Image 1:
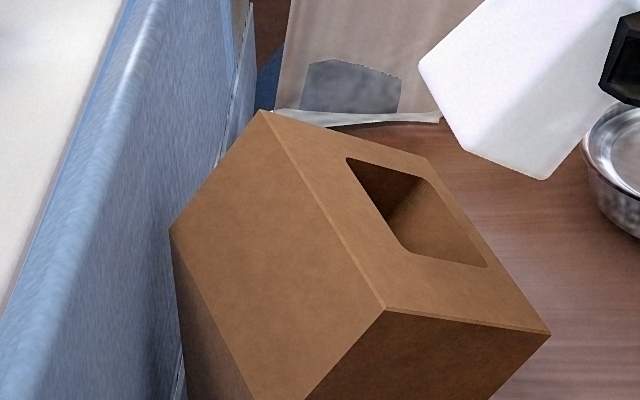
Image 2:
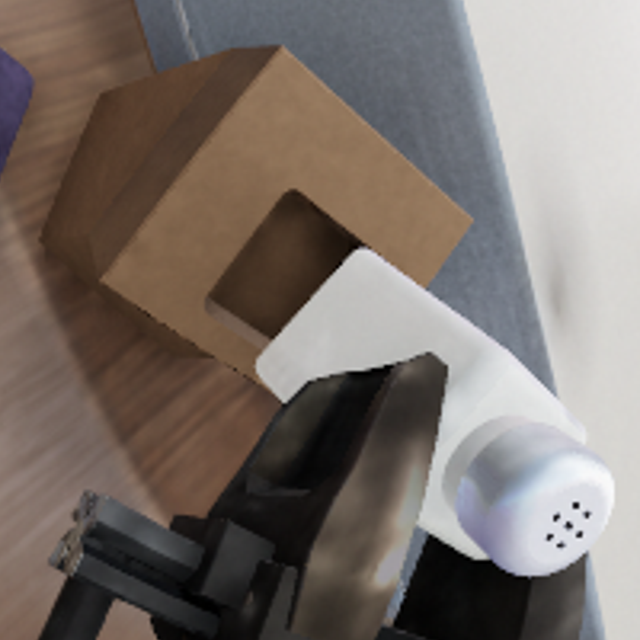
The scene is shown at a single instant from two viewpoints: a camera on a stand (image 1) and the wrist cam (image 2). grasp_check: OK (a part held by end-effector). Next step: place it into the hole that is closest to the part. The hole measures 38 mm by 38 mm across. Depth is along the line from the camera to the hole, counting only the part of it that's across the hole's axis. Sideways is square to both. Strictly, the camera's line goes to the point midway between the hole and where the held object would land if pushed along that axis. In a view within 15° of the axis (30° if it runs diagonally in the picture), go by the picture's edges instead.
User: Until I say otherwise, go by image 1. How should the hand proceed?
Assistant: Swing the part's back end 3° to the left, pivoting on its leading end. Twist it 6° anticlockwise, as seen from its back end. Shift the part 3.1 mm to the right and 6.0 mm nearer to the camera. Then push it straight in.

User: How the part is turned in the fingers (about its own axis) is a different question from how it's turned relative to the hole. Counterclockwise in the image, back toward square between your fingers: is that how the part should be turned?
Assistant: Yes

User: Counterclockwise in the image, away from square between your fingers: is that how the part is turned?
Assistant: No

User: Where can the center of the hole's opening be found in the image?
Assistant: (417, 212)

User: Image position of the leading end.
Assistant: (477, 126)

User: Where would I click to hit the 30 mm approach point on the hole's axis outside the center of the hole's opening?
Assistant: (484, 135)

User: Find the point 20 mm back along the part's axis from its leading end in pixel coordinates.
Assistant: (526, 74)

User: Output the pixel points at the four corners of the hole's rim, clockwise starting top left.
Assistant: (341, 155), (427, 179), (492, 269), (405, 252)

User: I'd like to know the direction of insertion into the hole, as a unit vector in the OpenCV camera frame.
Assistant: [-0.58, 0.71, 0.41]

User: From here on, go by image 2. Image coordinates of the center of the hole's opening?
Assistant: (300, 287)

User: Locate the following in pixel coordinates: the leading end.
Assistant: (357, 350)

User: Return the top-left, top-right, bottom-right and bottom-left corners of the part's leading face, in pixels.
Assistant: (358, 242), (455, 335), (357, 446), (248, 362)

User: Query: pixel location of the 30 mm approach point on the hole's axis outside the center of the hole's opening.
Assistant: (348, 327)

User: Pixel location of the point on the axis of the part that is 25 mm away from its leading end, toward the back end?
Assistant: (406, 392)

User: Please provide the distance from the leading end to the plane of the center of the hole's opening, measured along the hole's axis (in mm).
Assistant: 28.9

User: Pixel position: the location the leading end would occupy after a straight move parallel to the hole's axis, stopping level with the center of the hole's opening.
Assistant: (310, 309)

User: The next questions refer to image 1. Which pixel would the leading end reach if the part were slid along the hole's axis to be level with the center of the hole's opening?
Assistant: (414, 199)

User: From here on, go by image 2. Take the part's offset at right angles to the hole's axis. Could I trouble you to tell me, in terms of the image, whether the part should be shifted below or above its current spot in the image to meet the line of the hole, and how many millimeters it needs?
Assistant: Above, 6.2 mm

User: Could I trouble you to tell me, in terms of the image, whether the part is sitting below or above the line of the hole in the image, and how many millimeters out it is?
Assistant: Below, 6.2 mm
